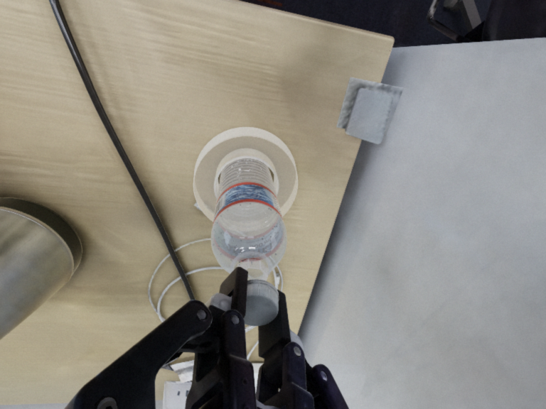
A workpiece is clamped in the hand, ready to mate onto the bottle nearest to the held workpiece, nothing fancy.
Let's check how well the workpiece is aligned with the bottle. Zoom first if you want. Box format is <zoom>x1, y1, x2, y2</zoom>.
<zoom>210, 230, 310, 330</zoom>
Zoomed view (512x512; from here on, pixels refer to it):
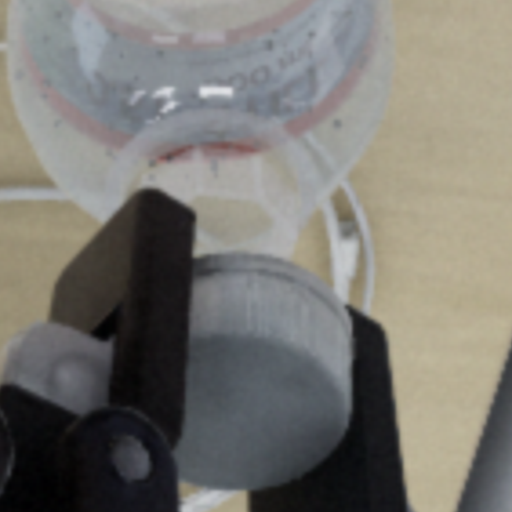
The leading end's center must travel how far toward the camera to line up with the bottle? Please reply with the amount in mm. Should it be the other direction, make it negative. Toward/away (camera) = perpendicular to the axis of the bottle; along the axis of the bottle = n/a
-3.1
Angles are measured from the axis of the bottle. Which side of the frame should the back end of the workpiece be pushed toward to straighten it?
Right
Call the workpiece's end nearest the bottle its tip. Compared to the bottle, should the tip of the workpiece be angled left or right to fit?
Left.
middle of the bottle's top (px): (214, 251)
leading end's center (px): (237, 336)
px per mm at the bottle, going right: 7.3
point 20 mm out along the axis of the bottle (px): (220, 367)
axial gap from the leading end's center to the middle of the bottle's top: 18.3 mm
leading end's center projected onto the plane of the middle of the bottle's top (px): (230, 232)
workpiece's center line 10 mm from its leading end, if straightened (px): (241, 402)
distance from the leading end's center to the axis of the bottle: 3.9 mm
